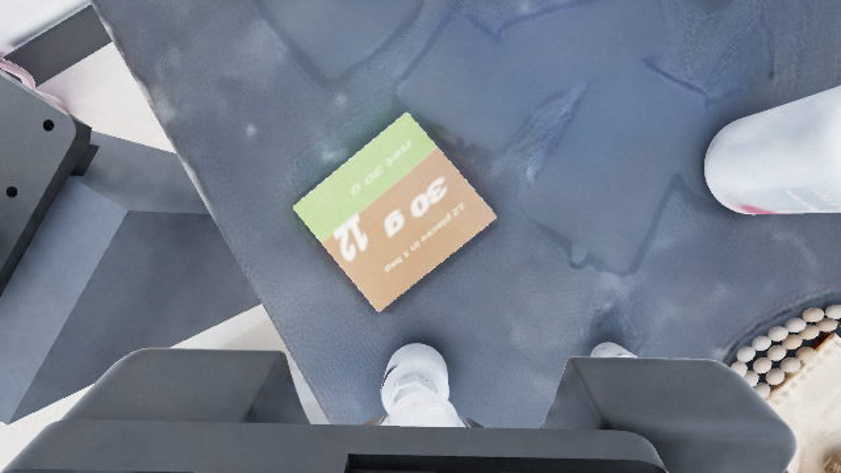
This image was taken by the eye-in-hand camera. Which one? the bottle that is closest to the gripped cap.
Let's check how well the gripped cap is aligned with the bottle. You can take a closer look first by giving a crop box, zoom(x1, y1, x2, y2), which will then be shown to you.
zoom(330, 313, 490, 473)
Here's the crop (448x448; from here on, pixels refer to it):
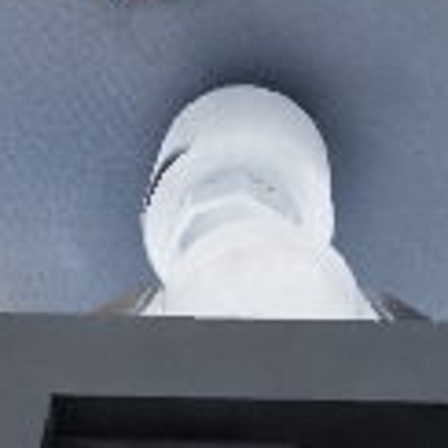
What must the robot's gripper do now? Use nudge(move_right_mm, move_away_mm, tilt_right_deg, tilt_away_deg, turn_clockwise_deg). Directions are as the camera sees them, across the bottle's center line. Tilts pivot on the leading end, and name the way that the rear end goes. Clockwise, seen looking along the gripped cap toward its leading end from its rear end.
nudge(-4.6, 4.1, 0, 2, 0)
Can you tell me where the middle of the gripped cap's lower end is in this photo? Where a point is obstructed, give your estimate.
(261, 316)
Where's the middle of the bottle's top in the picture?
(232, 262)
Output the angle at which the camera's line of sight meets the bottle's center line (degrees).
24 deg
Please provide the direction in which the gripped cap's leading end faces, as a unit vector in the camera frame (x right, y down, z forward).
[0.02, 0.01, 1.00]
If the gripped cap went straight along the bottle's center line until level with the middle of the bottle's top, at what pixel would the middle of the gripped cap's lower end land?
(264, 238)
